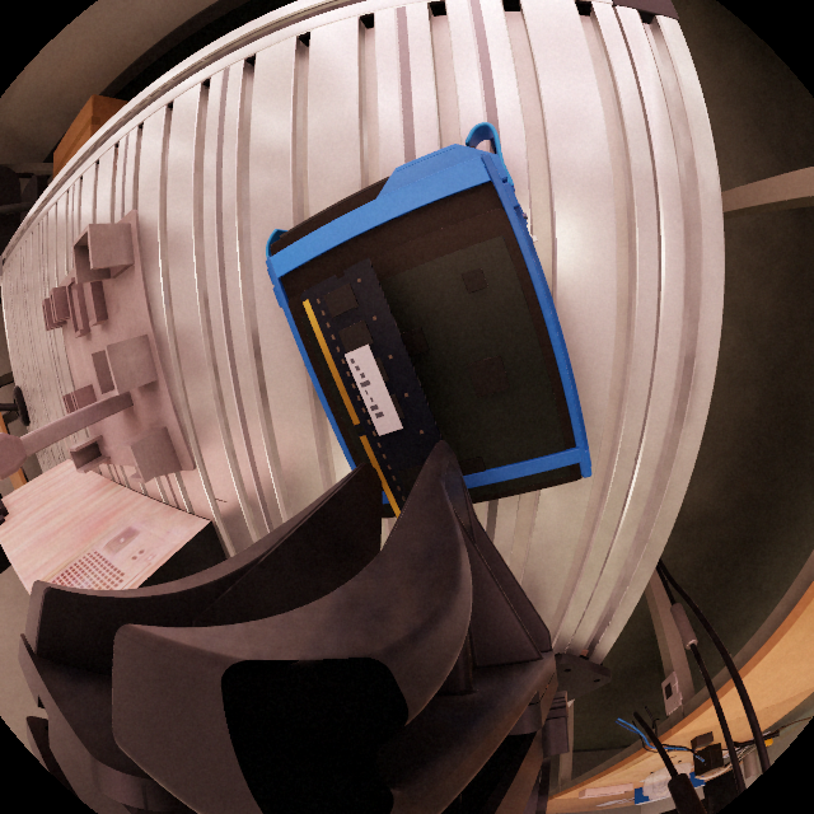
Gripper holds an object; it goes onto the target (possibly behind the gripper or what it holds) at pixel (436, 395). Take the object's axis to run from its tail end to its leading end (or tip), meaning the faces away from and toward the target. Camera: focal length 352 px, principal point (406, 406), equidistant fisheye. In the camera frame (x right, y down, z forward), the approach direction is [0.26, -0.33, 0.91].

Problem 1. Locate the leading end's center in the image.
(403, 441)

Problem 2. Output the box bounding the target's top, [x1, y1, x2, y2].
[290, 229, 584, 516]

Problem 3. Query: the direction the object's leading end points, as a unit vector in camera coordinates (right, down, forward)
[0.23, -0.28, 0.93]

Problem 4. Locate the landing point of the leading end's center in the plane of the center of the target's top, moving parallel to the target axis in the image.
(415, 422)

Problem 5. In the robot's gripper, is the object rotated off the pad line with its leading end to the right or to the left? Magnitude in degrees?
Unclear from this view: somewhere between 16° left and 17° right. I'd look again from closer, or from another side.

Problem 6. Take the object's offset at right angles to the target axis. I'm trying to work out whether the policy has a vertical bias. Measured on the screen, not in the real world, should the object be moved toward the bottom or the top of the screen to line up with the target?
Top

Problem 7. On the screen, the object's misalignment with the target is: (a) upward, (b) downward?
(b) downward

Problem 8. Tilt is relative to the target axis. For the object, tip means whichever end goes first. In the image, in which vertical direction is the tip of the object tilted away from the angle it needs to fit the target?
Down

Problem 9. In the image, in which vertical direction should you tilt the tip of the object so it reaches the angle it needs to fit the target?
Up

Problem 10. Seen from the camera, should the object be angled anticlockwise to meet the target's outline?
No

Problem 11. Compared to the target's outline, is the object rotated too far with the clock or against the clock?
against
